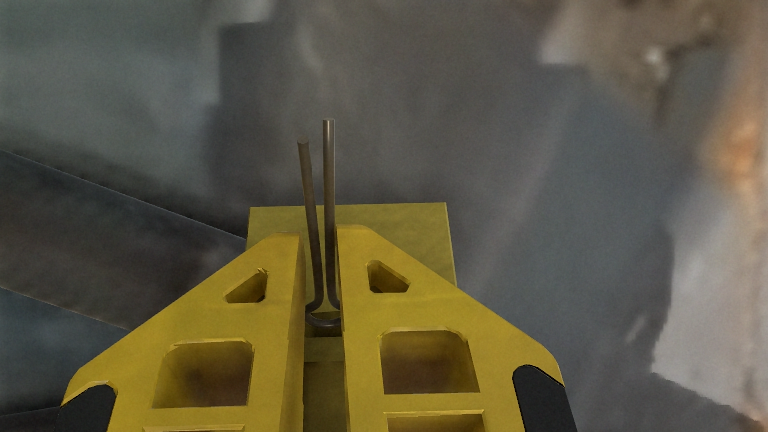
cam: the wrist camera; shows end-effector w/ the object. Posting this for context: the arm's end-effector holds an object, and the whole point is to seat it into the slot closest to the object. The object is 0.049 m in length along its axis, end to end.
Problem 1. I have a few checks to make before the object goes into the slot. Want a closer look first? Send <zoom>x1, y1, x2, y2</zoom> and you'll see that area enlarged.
<zoom>220, 150, 470, 400</zoom>
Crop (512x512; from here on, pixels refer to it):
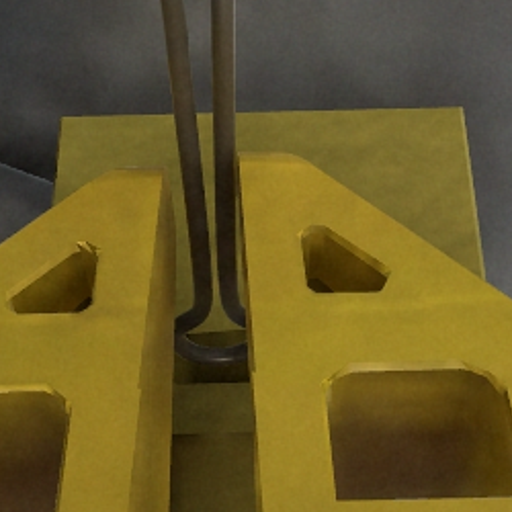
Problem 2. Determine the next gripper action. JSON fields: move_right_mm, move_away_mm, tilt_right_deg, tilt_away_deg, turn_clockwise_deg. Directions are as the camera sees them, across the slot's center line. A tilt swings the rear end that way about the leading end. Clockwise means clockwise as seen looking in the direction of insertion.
{"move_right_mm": 1.5, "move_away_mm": 2.8, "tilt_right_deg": 0, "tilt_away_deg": 9, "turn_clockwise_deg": 0}
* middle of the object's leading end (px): (220, 361)
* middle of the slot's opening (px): (238, 355)
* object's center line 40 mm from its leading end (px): (198, 44)
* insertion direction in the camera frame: [0.00, 0.73, 0.69]
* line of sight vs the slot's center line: 39.8 degrees
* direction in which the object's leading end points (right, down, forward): [-0.02, 0.60, 0.80]
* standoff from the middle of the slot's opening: 2.8 mm
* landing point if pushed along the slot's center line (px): (221, 383)
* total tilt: 9.4 degrees
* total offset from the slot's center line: 3.2 mm
